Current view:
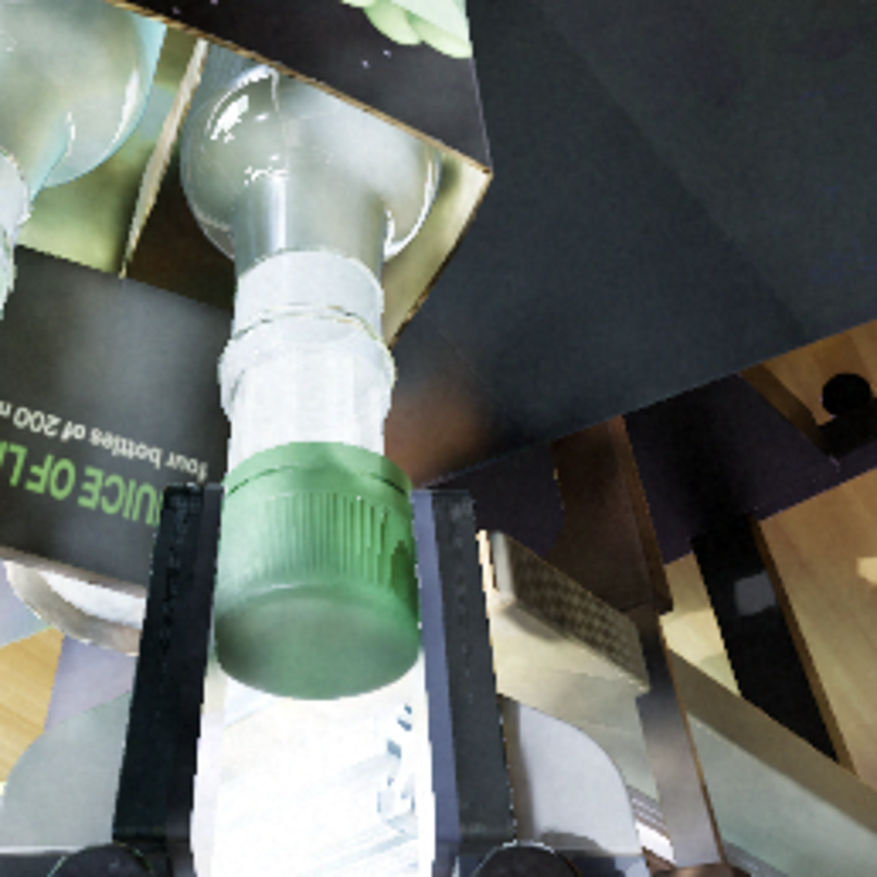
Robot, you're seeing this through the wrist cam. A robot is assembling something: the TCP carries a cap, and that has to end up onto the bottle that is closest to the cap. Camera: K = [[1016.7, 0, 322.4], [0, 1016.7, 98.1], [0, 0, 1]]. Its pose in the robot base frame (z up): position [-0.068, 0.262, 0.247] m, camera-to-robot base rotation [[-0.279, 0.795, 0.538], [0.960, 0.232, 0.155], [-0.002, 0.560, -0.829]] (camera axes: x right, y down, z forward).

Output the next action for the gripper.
Shift the cap 2 mm to the left and 2 mm away from the viewer. Then push it straight on.

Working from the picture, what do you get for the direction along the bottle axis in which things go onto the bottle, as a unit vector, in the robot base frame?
[0.00, 0.00, -1.00]

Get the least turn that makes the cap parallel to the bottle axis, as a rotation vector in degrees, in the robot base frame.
[0, 0, 0]

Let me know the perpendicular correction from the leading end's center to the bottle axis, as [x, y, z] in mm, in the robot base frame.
[2.1, -1.1, 0.0]

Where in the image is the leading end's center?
[317, 501]

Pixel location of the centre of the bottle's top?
[304, 484]

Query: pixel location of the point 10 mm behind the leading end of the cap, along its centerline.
[316, 576]

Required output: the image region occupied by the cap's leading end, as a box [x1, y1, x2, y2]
[218, 439, 415, 558]

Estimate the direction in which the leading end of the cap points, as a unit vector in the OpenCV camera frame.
[0.00, -0.56, 0.83]

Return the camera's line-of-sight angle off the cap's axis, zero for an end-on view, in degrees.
56

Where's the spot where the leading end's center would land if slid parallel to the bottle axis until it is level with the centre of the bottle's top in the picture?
[317, 476]

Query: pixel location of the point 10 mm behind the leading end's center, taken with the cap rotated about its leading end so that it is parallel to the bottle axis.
[316, 576]
